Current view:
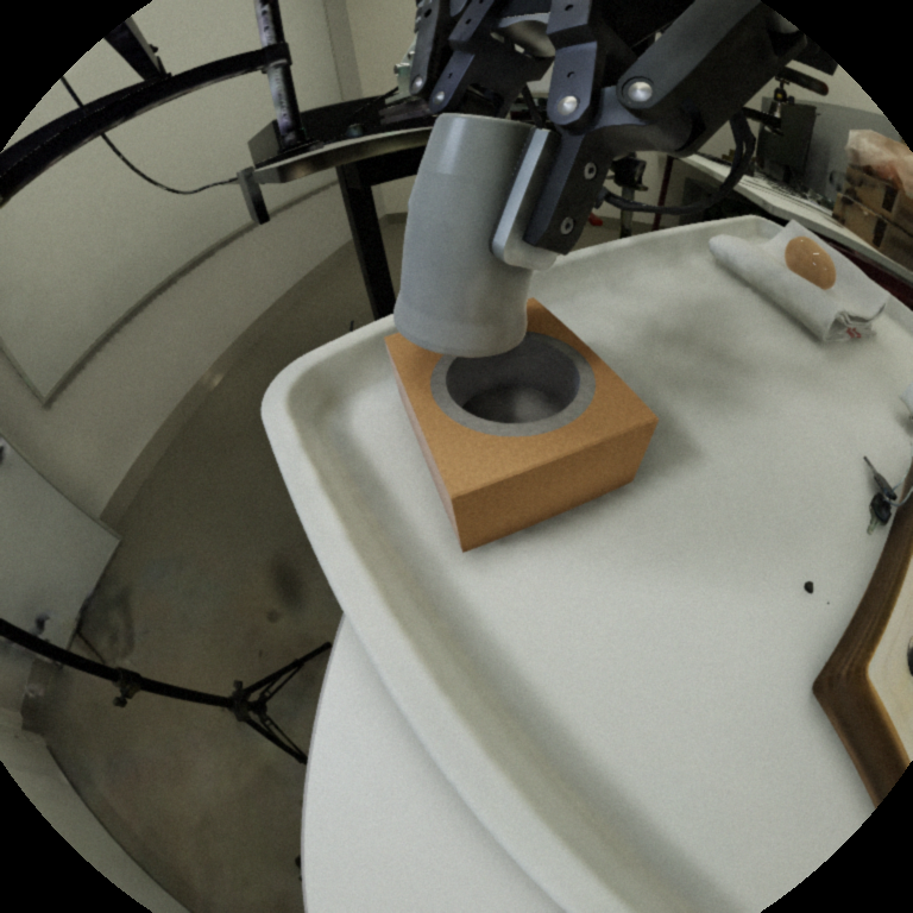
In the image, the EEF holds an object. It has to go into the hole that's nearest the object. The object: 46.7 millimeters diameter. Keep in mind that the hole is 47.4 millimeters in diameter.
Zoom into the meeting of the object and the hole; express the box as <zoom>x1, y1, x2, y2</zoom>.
<zoom>310, 0, 810, 500</zoom>
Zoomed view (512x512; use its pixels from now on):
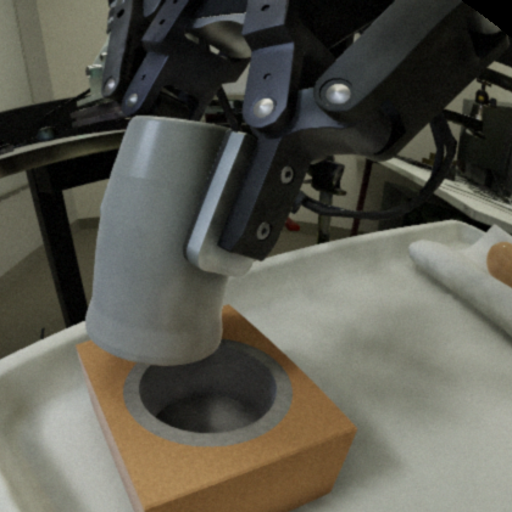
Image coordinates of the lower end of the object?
(153, 328)
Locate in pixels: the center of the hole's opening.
(207, 383)
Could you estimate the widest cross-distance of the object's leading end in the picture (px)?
136
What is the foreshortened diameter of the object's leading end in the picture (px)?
66
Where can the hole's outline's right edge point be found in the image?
(275, 381)
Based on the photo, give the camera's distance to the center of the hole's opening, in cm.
13.4 cm
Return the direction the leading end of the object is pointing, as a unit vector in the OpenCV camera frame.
[-0.10, 0.63, 0.77]
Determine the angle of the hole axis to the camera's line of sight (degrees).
51
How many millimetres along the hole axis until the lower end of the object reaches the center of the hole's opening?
15 mm
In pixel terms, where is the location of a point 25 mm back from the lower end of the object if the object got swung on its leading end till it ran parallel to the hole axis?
(145, 262)
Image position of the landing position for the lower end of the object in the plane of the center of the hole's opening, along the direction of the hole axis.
(157, 362)
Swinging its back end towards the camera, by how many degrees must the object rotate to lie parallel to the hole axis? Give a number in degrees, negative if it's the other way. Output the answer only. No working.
1
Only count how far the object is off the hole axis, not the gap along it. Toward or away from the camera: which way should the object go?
Toward the camera
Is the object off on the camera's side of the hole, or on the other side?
the other side
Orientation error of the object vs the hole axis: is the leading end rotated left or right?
left
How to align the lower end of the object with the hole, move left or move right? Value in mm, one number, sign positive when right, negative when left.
17
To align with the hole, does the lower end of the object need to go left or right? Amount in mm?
17 mm right
